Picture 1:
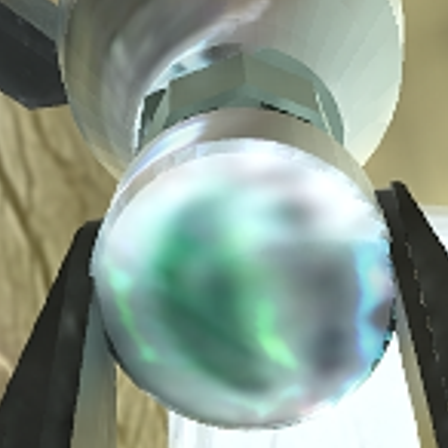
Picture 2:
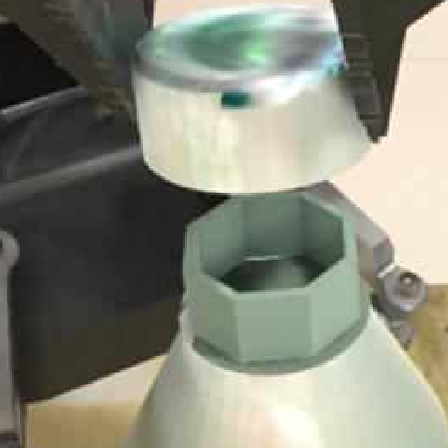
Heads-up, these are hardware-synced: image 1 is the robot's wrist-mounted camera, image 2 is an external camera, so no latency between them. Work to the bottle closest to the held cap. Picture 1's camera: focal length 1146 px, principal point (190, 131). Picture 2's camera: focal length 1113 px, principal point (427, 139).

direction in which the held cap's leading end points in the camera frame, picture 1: [0.05, -0.26, 0.96]

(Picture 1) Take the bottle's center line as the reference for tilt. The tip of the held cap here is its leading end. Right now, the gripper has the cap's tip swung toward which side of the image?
Right

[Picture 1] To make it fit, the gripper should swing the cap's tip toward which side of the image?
Left
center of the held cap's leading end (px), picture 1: (246, 242)
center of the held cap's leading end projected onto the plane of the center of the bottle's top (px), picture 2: (268, 238)
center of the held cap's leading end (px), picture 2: (260, 143)
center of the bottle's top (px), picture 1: (243, 182)

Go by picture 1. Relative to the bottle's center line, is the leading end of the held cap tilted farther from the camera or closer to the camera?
farther
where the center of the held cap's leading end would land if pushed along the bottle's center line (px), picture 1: (238, 178)
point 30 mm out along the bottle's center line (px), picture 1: (259, 315)
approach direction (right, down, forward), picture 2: [-0.01, 0.83, 0.55]
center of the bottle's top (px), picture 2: (270, 241)
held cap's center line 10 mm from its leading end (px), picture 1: (245, 277)
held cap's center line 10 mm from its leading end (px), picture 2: (254, 72)
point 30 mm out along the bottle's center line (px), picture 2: (254, 52)
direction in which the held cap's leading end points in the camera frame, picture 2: [0.01, 0.90, 0.43]

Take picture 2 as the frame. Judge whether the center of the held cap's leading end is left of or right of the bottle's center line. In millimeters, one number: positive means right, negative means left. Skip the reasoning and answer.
0

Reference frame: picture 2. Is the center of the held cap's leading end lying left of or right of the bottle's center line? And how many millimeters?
0 mm

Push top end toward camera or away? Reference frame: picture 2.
toward

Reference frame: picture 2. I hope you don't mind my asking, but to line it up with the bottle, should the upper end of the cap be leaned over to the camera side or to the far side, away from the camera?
Camera side
